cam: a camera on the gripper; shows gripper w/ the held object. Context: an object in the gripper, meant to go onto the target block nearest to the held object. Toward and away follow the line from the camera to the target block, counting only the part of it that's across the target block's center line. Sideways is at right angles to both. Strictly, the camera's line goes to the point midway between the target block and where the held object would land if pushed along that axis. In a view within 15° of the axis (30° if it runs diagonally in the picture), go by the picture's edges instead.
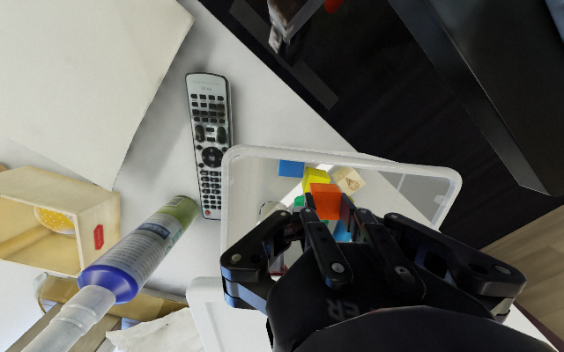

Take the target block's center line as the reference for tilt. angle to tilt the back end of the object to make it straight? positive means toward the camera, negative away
-7°
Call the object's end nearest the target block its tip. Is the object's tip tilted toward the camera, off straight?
No.
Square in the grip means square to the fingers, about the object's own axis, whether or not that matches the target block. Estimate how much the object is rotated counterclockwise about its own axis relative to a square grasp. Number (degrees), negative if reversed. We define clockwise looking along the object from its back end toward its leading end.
-1
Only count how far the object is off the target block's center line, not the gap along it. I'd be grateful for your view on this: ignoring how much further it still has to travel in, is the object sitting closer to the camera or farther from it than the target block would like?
closer
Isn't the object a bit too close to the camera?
Yes
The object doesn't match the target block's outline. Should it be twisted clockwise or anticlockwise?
clockwise
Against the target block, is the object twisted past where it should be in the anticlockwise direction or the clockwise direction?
anticlockwise
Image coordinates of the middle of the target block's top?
(316, 186)
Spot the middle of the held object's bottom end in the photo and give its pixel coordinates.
(321, 195)
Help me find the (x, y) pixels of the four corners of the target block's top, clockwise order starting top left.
(309, 174), (331, 179), (324, 197), (303, 193)
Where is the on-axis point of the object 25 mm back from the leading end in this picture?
(326, 205)
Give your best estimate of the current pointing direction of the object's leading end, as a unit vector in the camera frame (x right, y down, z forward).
[0.05, -0.27, 0.96]
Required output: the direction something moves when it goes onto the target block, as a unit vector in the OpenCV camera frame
[0.00, -0.38, 0.93]
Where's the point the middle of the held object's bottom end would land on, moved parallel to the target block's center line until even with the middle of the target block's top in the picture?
(314, 181)
